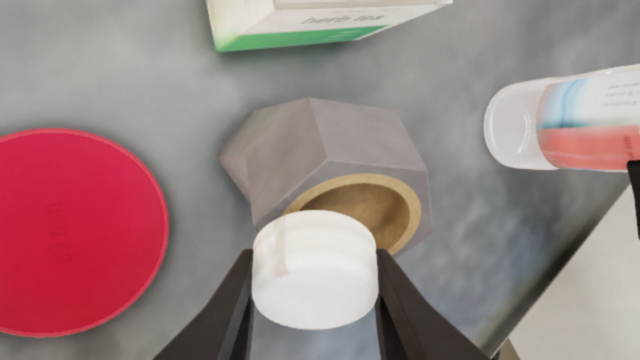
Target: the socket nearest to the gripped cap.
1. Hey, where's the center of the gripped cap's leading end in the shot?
[314, 249]
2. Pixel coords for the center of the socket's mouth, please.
[349, 229]
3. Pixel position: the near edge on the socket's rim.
[340, 186]
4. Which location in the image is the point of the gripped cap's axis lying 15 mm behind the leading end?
[315, 286]
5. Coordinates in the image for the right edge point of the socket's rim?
[410, 212]
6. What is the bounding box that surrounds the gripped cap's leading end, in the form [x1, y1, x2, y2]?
[253, 207, 375, 283]
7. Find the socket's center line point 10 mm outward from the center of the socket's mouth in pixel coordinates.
[356, 250]
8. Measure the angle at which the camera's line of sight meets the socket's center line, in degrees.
51°
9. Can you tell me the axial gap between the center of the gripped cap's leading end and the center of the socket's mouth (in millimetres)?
8.7 mm
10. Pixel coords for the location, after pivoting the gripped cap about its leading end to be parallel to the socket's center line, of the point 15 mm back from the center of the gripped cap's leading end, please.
[322, 285]
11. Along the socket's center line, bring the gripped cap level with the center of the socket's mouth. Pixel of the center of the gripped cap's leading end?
[310, 230]
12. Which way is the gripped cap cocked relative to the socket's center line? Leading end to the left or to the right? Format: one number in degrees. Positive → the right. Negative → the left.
+9
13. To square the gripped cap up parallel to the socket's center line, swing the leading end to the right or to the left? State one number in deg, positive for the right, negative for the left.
-9
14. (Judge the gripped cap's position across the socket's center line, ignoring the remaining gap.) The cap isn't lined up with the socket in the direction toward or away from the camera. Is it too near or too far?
Too near
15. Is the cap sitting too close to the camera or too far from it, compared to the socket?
Too close
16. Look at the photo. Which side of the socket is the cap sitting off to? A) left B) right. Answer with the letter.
A
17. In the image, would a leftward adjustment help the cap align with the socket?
No
